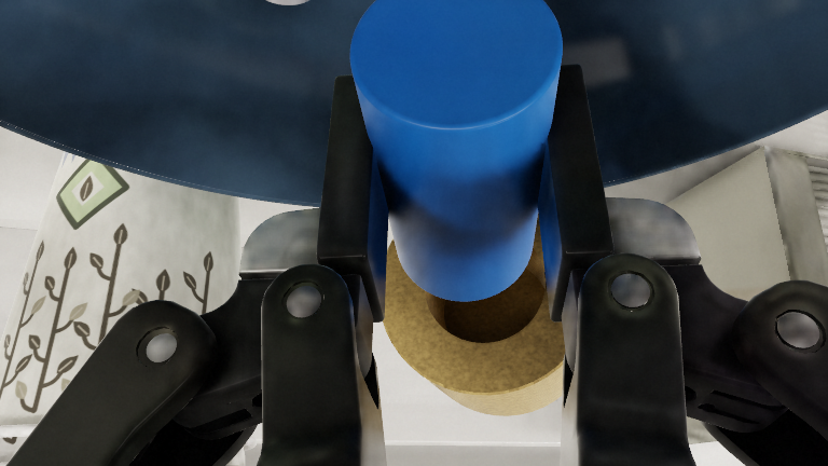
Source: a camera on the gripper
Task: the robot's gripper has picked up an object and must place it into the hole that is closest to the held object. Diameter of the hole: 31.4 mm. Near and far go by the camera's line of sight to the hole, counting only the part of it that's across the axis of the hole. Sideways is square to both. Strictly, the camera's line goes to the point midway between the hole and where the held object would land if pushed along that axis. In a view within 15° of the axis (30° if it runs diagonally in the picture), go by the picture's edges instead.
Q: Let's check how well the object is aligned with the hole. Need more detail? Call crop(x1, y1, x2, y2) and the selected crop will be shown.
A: crop(270, 0, 700, 430)
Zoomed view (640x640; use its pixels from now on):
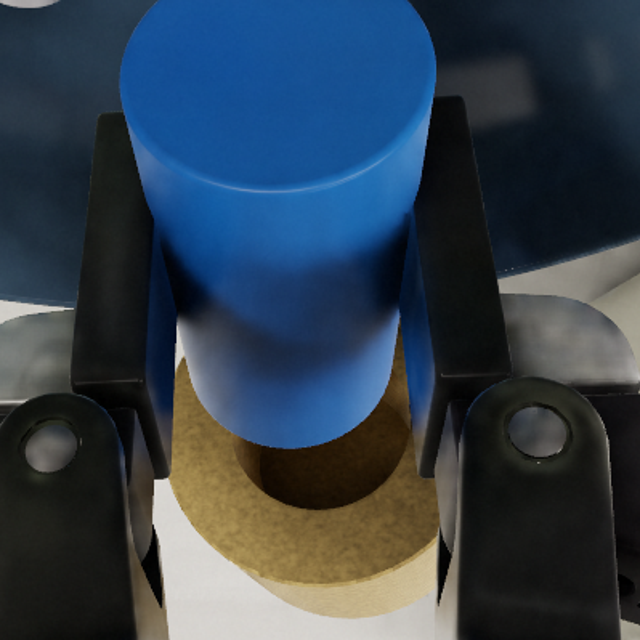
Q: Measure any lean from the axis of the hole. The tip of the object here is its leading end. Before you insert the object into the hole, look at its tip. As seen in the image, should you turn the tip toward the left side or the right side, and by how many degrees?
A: The right side, 9 degrees
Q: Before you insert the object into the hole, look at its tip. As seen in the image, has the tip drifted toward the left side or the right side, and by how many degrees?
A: The left side, 9 degrees
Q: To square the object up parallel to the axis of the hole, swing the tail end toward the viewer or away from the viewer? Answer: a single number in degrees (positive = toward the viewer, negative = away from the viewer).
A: 3
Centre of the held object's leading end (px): (289, 355)
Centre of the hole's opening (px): (318, 420)
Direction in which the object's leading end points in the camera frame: [0.09, 0.46, 0.88]
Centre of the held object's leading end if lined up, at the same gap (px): (290, 358)
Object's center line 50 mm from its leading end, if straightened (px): (213, 185)
